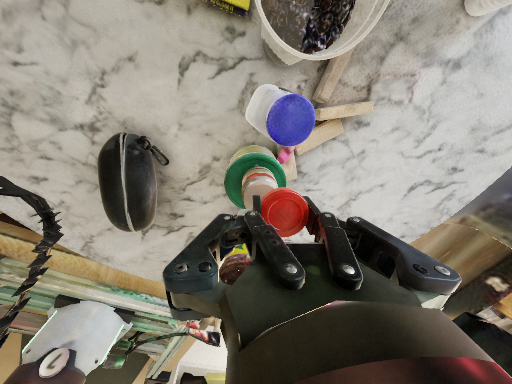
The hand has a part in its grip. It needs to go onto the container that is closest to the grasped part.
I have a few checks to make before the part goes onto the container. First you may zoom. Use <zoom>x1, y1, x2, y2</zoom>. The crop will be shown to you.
<zoom>220, 160, 330, 270</zoom>
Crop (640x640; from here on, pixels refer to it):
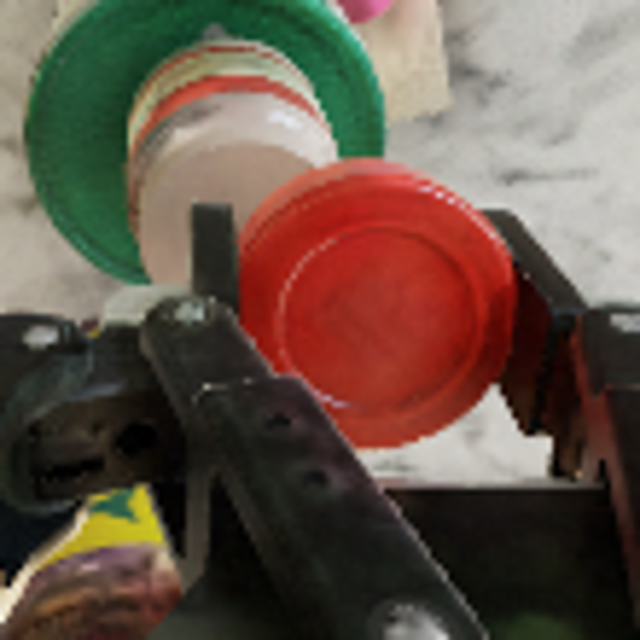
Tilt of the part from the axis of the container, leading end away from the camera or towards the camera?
Away
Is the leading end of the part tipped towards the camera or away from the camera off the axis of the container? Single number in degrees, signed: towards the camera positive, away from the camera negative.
-13
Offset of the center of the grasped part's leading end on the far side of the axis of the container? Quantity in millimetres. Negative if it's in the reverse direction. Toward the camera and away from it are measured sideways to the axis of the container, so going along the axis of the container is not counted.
-1.6
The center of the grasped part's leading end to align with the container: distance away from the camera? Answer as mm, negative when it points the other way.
1.6
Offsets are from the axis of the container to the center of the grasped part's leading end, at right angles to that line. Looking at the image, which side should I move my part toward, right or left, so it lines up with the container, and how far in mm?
Left, 17.3 mm
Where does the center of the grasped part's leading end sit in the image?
(359, 290)
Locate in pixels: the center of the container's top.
(242, 236)
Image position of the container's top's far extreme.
(266, 320)
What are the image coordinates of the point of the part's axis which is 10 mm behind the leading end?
(370, 312)
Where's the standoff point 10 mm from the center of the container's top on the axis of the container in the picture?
(247, 264)
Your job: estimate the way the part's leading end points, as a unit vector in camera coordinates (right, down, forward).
[-0.03, -0.24, 0.97]
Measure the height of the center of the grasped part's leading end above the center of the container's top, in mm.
28.8 mm
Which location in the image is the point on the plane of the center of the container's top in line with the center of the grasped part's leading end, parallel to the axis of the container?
(329, 206)
